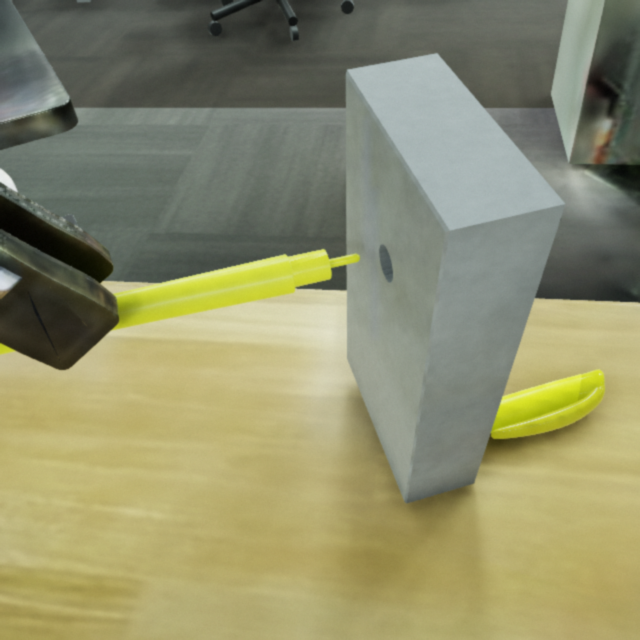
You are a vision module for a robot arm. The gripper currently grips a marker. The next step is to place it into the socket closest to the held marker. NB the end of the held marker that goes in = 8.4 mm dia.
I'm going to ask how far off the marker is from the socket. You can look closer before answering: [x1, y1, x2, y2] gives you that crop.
[240, 140, 430, 330]
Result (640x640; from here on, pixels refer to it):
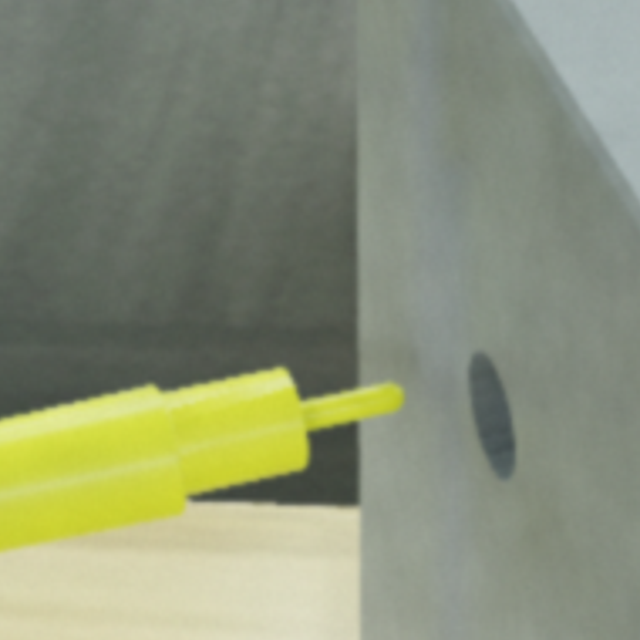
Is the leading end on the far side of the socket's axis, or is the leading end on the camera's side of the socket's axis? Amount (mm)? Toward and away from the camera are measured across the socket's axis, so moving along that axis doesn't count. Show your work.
Leading end at (403, 394), socket at (491, 416)
Gap along the axis ≈ 4.7 mm
Pushed straight in, it lands at (456, 382)
Its miss has a component of 26.8 px away from the camera
Scale that way ≈ 3.3 px/mm
Offset = 26.8 / 3.3 = 8.1 mm
So: far side, 8.1 mm
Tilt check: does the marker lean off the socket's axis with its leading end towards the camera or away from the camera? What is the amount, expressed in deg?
away, 2°
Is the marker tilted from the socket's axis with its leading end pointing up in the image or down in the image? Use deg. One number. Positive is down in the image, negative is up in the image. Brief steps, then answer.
Leading end at (403, 394)
30 mm back along its center line: (50, 471)
If it were straight, that would be at (50, 476)
The difference has a component of 4.7 px up in the image
At about 12.46 px/mm, that's 4.7 / 12.46 = 0.4 mm
Its tail end leans asin(0.4 / 30) = 1° that way, so its leading end points down in the image
So: 1
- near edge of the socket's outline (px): (510, 412)
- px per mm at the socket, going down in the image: 12.6
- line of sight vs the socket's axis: 74°
